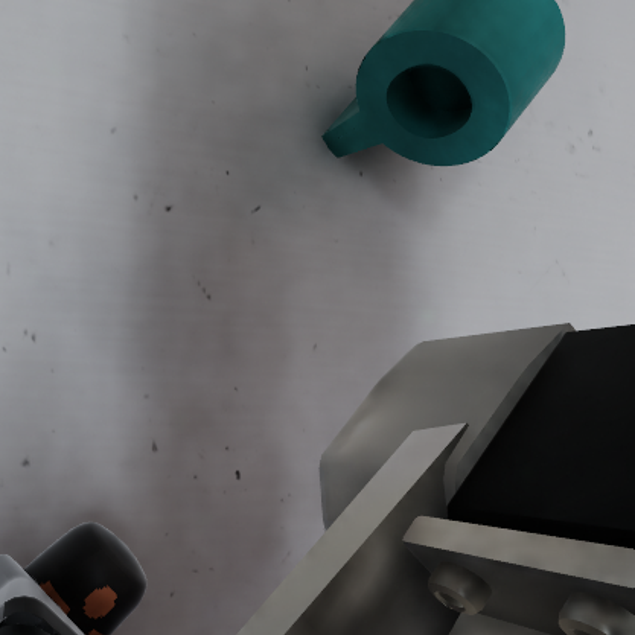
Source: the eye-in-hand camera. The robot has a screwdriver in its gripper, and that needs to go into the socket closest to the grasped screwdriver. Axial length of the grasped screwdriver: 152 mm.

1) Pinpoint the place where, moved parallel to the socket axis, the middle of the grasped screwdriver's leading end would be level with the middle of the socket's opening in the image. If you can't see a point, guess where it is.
(494, 90)

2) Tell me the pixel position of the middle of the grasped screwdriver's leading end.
(124, 547)

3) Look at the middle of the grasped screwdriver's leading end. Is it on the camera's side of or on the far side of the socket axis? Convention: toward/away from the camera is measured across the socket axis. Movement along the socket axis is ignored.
camera's side

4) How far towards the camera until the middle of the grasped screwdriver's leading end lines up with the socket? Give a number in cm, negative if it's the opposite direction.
-1.53

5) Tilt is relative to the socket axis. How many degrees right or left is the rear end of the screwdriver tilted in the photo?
7° left.

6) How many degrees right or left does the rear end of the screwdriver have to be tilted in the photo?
7° right.

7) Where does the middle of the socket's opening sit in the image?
(427, 102)

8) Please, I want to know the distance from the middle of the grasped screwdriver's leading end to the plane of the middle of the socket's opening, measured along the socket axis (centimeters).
16.39 cm

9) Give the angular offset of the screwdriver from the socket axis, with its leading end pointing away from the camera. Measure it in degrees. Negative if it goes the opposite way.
-20

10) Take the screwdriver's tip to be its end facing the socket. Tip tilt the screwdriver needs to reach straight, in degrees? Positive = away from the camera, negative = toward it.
+20°

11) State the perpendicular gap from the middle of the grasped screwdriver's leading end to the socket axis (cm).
1.97 cm
